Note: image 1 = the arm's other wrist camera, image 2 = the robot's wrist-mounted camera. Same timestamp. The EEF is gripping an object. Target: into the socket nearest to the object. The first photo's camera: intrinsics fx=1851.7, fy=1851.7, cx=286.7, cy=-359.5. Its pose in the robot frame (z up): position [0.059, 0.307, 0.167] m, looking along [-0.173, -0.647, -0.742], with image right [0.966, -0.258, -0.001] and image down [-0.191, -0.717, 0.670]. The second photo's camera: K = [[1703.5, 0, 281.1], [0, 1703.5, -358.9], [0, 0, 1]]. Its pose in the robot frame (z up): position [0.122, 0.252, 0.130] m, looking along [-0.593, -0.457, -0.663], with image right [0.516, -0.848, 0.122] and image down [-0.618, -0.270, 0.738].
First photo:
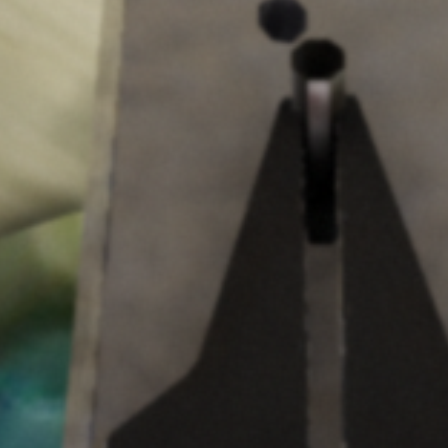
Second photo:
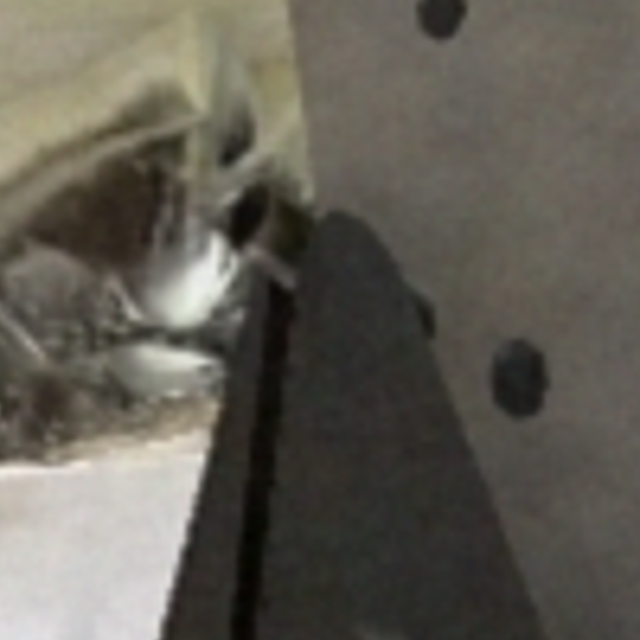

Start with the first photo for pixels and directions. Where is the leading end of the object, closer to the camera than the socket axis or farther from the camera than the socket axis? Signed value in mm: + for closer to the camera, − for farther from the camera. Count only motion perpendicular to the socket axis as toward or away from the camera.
0
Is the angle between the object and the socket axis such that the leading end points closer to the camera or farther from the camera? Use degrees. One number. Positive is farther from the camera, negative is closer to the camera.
-12
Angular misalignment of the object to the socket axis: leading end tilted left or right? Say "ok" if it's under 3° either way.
right
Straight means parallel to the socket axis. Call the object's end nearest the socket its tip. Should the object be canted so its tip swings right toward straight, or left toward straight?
Left
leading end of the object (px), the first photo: x=320, y=222
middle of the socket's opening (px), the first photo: x=281, y=321
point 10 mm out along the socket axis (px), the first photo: x=303, y=263
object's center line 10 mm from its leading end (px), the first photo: x=319, y=125
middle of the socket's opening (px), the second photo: x=518, y=378
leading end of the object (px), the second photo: x=414, y=326
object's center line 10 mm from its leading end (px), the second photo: x=314, y=260
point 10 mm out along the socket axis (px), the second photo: x=457, y=348
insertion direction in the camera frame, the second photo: [0.54, 0.51, 0.67]
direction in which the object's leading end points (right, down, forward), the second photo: [0.71, 0.60, 0.37]
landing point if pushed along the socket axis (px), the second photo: x=520, y=379
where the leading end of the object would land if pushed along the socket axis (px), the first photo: x=283, y=322
